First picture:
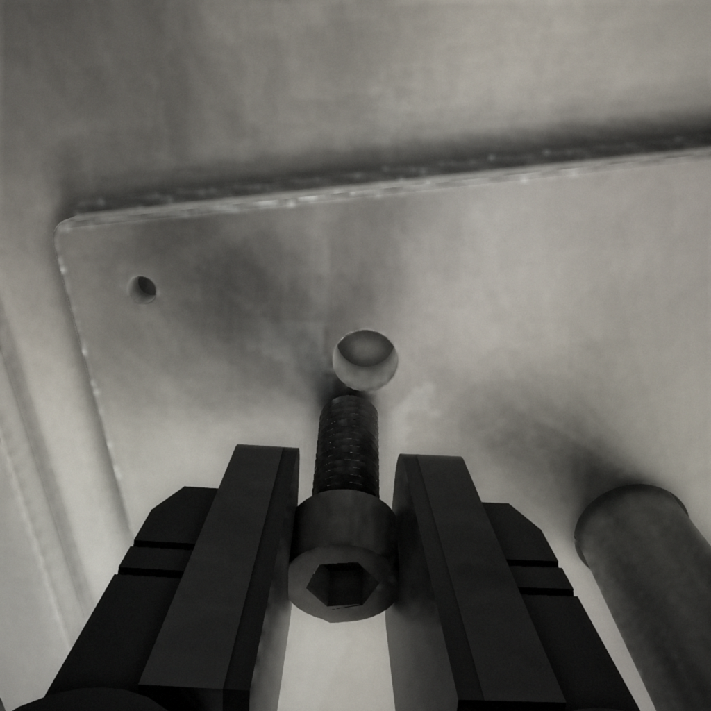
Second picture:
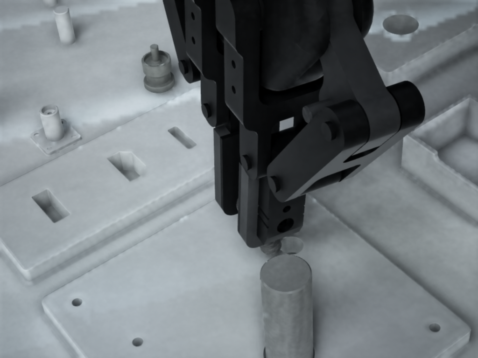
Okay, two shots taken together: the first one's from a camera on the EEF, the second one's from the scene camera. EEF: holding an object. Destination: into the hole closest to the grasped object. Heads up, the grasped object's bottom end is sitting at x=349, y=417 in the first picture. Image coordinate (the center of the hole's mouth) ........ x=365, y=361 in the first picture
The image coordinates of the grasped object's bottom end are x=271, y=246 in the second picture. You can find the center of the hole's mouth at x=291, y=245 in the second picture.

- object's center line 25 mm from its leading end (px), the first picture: x=342, y=560
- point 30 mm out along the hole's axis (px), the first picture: x=361, y=472
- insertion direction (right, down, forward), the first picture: [0.02, -0.35, 0.94]
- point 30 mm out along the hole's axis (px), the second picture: x=289, y=188
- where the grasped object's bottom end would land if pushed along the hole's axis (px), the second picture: x=271, y=250
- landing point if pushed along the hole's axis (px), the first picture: x=349, y=410
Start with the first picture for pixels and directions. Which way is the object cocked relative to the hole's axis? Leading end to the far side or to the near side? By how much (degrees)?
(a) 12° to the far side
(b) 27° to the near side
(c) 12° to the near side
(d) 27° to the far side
c
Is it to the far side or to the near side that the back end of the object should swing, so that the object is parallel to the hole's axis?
near side
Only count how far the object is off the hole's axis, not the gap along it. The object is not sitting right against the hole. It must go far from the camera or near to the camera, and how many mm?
Near to the camera, by 8 mm.
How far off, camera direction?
8 mm too far from the camera.
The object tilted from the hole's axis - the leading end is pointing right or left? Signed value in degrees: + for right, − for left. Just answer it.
-1
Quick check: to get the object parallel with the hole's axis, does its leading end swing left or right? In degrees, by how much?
right, 1°
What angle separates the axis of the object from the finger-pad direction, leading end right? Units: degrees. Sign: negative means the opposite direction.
1
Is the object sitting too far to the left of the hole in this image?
Yes
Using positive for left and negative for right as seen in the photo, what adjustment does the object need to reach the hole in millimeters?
-2 mm
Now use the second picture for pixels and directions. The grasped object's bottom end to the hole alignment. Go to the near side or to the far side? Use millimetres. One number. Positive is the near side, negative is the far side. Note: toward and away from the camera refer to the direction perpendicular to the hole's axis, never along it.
-2
